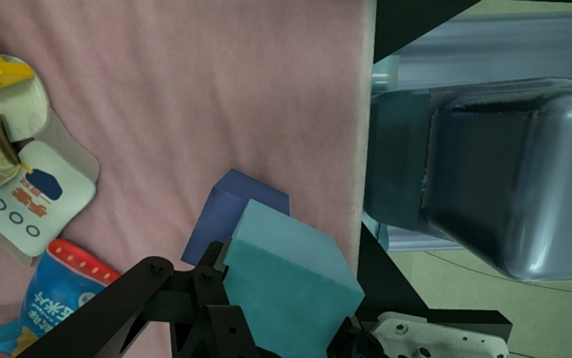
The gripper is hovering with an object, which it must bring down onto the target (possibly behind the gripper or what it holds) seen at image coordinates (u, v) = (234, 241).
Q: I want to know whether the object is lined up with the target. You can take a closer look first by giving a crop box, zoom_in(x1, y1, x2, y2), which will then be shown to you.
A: zoom_in(130, 28, 460, 358)
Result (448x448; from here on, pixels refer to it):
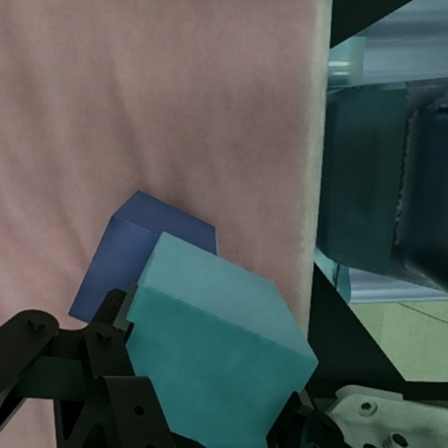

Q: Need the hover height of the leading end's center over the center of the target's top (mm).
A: 6.3 mm

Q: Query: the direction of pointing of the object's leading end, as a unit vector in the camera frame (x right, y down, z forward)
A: [-0.05, -0.18, 0.98]

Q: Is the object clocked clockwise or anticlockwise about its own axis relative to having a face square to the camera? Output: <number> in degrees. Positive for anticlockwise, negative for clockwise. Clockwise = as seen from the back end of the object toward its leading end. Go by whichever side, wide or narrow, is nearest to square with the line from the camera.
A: -25

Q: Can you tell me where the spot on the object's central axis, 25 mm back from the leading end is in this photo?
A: (192, 334)

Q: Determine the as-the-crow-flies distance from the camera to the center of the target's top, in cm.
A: 20.1 cm

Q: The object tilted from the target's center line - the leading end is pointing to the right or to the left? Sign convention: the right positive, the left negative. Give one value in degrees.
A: -1

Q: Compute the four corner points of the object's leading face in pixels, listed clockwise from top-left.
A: (163, 230), (274, 282), (219, 381), (111, 336)

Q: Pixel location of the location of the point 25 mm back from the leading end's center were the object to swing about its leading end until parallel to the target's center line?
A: (190, 337)

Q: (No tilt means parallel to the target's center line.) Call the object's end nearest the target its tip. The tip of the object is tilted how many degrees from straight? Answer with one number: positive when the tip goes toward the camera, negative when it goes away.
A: -4°

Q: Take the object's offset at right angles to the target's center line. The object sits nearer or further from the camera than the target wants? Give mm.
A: Further, 1.6 mm.

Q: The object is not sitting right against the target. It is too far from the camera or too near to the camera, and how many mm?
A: Too far from the camera, by 1.6 mm.

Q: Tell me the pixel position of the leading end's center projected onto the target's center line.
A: (139, 295)

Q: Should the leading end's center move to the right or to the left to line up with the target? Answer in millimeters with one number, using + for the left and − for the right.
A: 31.4

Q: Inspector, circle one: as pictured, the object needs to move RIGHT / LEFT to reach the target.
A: Left

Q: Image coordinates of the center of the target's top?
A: (141, 290)

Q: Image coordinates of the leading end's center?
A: (192, 309)

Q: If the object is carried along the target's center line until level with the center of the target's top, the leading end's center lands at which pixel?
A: (193, 303)
